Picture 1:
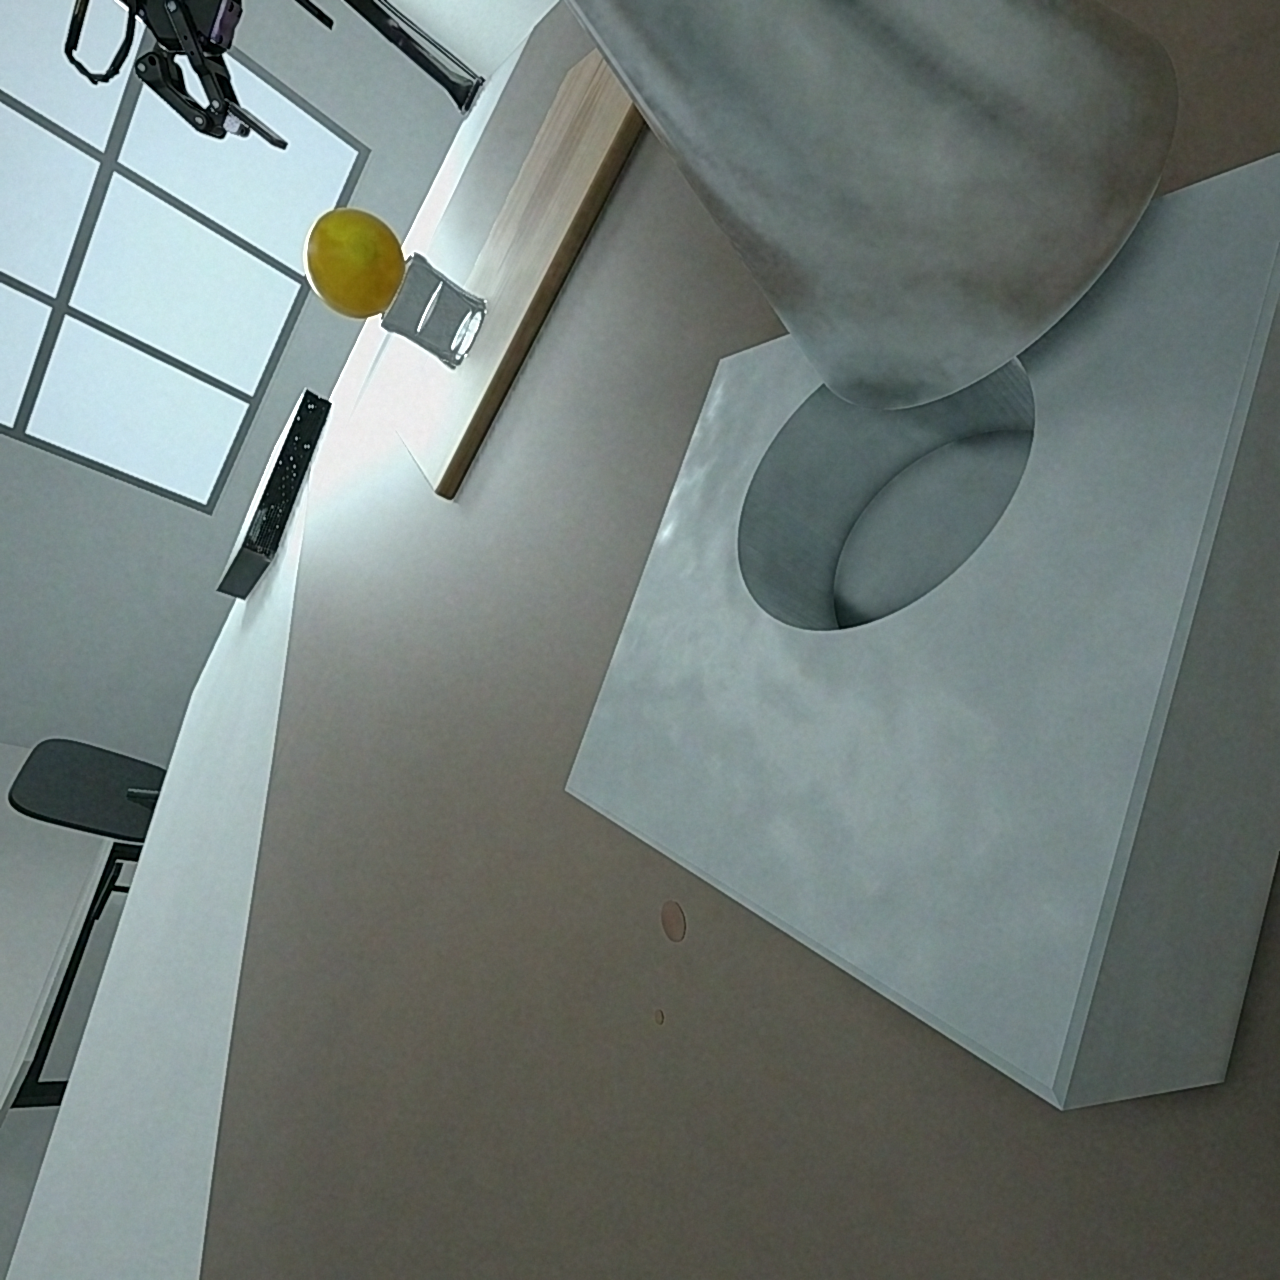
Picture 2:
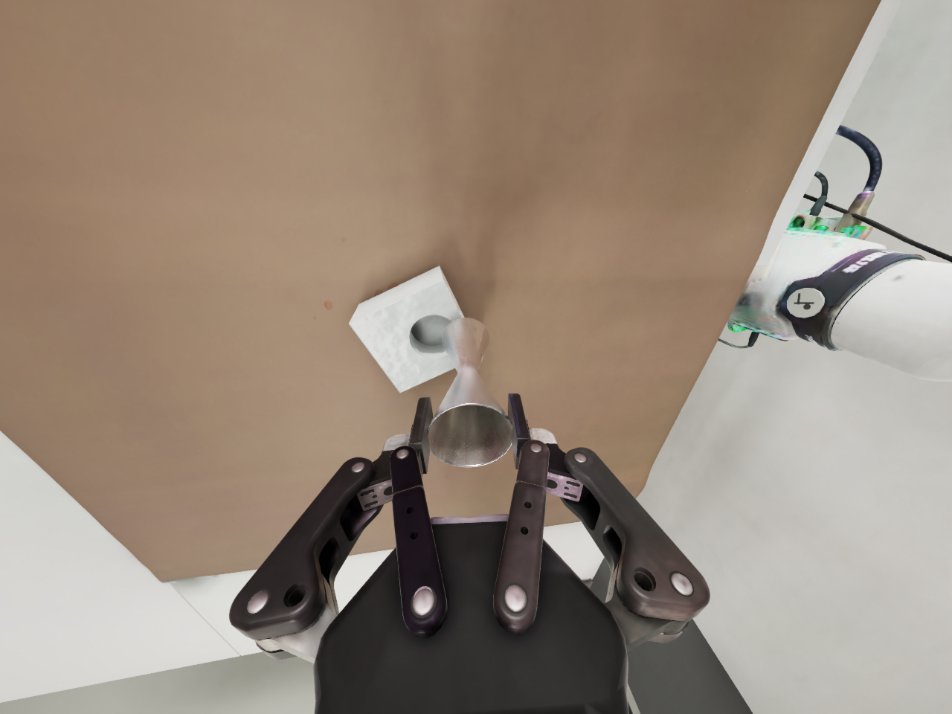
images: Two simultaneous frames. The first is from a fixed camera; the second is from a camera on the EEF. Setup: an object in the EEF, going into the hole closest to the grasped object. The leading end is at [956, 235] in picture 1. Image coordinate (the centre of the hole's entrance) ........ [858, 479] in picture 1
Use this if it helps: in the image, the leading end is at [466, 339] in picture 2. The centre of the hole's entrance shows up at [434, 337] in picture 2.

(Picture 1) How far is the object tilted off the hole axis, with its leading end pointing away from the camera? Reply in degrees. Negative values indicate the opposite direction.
3

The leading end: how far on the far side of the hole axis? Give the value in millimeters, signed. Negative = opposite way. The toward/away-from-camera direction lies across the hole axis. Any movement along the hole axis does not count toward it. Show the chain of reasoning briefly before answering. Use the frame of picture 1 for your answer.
Picture 1: leading end at [956, 235], hole at [858, 479]
Picture 2: leading end at [466, 339], hole at [434, 337]
Let g be the gap along the axis, d the offset away from picture 1's camera, and s the offset to the right in picture 1
s ≈ 25.7 mm
In picture 1 it looks 10.4 mm out along the axis: 0.74 g + 0.66 d - 0.12 s = 10.4
In picture 2 it looks 4.5 mm out along the axis: 0.44 g - 0.83 d + 0.35 s = 4.5
Solving: g = 9.1 mm, d = 10.2 mm
Answer: 10.2

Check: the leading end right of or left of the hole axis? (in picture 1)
right

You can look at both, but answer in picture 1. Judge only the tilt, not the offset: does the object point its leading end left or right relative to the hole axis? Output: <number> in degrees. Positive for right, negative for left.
6

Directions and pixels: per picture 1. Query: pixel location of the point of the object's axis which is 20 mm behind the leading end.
[846, 123]

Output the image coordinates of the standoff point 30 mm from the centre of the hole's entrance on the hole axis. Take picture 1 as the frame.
[701, 349]

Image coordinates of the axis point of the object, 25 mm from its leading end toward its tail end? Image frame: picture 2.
[466, 353]

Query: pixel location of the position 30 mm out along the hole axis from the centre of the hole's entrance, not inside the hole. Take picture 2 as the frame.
[435, 353]

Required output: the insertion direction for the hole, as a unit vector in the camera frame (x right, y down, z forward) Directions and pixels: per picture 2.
[-0.17, -0.49, 0.85]

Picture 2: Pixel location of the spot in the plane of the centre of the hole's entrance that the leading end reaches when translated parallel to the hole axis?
[464, 335]

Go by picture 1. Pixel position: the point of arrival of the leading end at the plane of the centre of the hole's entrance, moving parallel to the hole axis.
[991, 285]

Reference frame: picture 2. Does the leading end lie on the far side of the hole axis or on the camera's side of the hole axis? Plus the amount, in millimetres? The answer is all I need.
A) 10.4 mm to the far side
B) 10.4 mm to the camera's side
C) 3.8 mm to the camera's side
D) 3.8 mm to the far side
D

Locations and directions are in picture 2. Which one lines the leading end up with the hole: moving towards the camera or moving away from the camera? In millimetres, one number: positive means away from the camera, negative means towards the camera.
-3.8
